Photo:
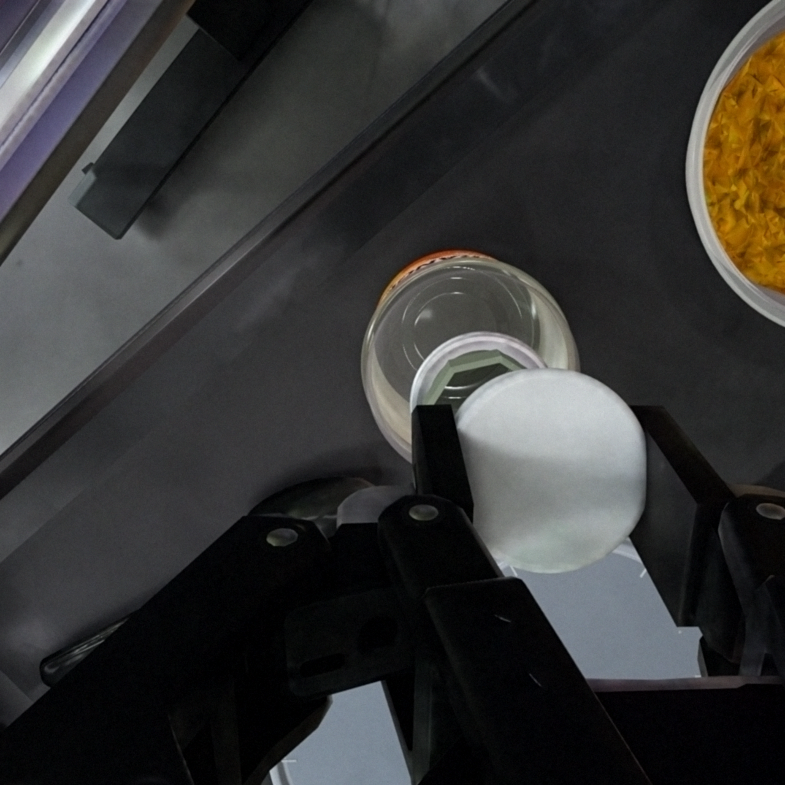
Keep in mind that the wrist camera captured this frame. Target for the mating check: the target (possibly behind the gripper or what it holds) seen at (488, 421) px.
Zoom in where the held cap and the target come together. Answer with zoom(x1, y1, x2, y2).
zoom(300, 210, 670, 580)
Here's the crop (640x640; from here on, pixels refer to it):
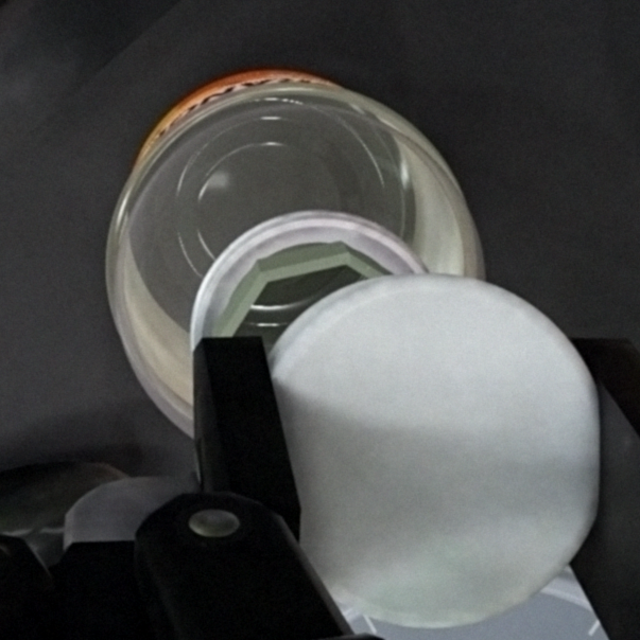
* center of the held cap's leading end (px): (409, 439)
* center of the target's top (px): (326, 365)
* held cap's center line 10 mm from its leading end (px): (426, 446)
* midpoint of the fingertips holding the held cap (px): (403, 416)
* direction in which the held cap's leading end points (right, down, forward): [-0.01, 0.02, 1.00]
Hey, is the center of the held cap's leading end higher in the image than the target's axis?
yes
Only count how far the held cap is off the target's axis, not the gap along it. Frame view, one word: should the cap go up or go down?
down
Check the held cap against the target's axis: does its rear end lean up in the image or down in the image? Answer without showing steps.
up
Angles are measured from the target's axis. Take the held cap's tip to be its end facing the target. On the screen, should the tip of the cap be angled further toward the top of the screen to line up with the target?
Yes
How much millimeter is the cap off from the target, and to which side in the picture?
5.2 mm to the right
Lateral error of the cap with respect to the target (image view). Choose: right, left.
Right
